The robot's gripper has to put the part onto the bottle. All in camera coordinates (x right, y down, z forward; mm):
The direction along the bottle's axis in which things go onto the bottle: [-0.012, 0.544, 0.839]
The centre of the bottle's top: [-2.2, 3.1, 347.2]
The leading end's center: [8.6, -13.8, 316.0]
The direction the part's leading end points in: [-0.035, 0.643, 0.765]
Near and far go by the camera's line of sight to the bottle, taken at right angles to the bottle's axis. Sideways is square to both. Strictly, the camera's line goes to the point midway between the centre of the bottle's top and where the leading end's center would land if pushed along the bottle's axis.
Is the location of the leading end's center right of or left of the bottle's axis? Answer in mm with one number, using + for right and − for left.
10.5
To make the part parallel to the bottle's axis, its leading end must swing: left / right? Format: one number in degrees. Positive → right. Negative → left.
1.1
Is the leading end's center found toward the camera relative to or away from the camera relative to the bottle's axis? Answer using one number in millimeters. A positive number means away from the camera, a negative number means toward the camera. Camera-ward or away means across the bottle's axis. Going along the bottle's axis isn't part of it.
-2.5
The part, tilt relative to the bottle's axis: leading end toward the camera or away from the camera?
Toward
